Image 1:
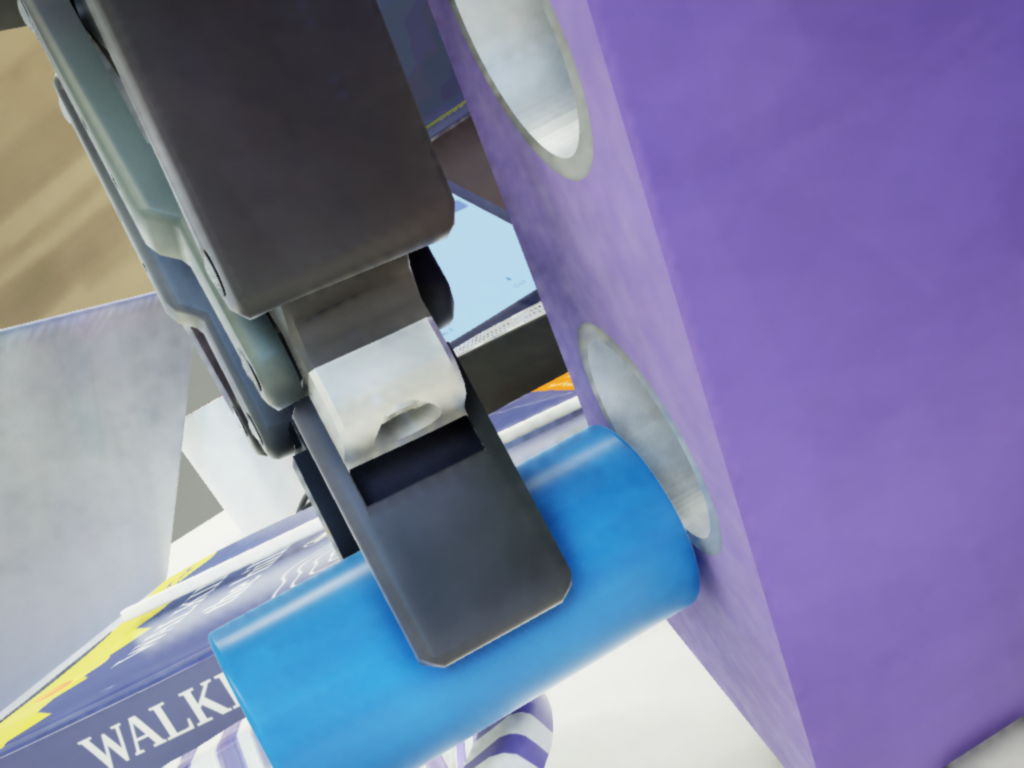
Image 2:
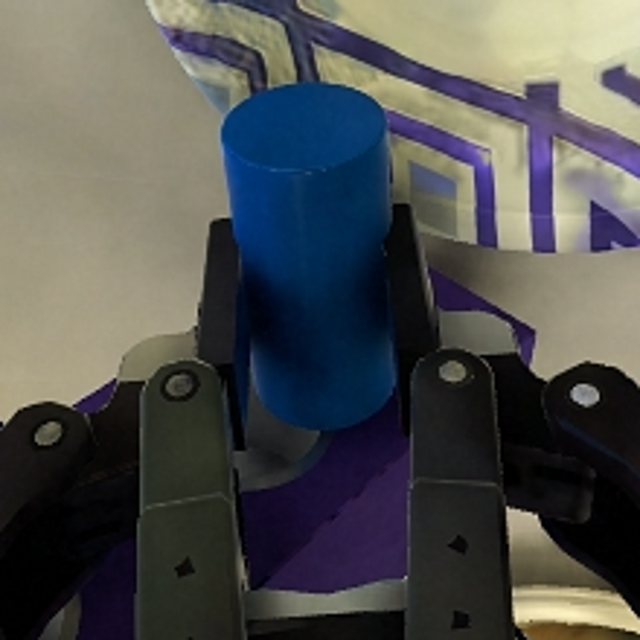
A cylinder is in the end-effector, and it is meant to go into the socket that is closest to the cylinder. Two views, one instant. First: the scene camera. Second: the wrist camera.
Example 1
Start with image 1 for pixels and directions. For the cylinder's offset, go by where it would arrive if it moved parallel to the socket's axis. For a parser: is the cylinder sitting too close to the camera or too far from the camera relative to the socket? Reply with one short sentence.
It is too far from the camera.
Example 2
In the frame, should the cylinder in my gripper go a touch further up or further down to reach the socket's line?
up
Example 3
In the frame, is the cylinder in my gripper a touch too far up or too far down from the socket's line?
down
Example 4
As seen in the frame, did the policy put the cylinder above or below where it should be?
Below
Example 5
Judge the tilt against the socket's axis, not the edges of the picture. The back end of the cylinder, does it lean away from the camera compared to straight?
No
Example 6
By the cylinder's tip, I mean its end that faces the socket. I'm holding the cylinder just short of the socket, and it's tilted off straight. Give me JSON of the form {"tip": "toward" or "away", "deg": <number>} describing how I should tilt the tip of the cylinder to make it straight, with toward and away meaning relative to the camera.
{"tip": "toward", "deg": 7}
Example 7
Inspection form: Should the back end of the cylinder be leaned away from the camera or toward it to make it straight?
The back end should be leaned 7° away from the camera.
